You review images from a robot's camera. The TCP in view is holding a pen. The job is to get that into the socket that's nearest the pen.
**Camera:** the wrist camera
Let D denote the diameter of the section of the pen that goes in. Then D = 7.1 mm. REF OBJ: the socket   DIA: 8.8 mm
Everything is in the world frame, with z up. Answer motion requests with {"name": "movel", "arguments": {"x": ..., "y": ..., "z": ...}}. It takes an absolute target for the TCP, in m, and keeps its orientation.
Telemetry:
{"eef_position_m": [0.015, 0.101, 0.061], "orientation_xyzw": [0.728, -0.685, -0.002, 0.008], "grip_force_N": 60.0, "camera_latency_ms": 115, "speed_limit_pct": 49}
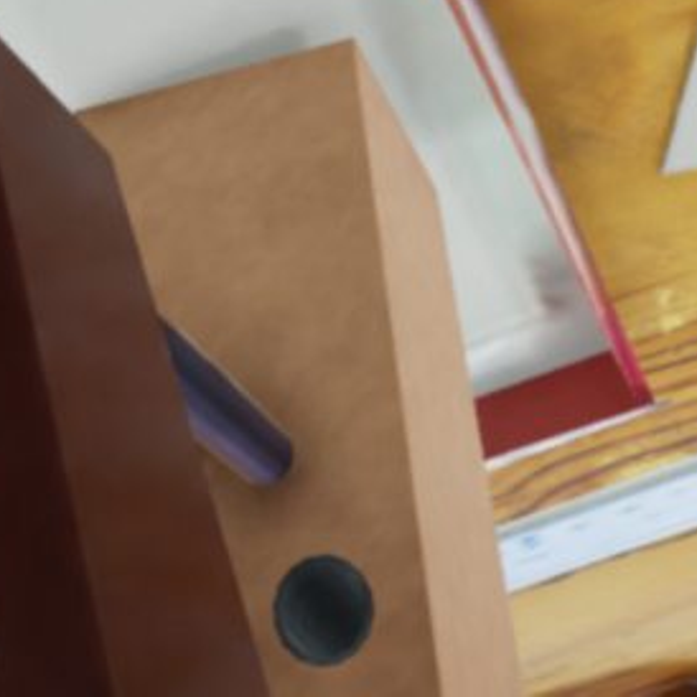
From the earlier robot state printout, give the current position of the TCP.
[0.015, 0.101, 0.061]

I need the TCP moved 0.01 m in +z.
{"name": "movel", "arguments": {"x": 0.015, "y": 0.101, "z": 0.071}}
